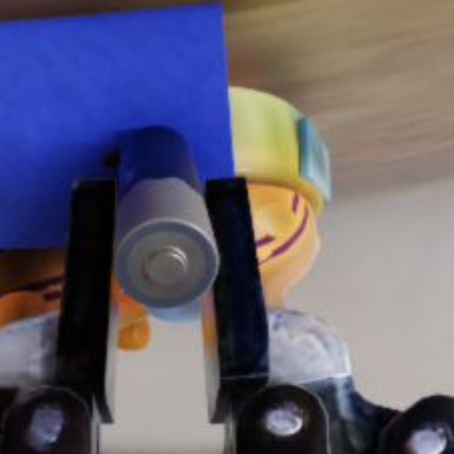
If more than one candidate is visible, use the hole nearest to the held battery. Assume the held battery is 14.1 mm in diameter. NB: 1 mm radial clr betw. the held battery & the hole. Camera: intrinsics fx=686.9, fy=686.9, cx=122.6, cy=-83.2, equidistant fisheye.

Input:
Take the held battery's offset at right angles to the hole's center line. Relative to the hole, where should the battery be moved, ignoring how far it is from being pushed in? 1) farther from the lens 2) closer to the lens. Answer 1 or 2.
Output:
1
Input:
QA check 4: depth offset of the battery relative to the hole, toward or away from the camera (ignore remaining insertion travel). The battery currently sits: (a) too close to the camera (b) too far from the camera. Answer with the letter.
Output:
a
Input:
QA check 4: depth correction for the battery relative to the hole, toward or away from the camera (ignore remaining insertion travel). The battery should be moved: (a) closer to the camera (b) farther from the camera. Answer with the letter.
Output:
b
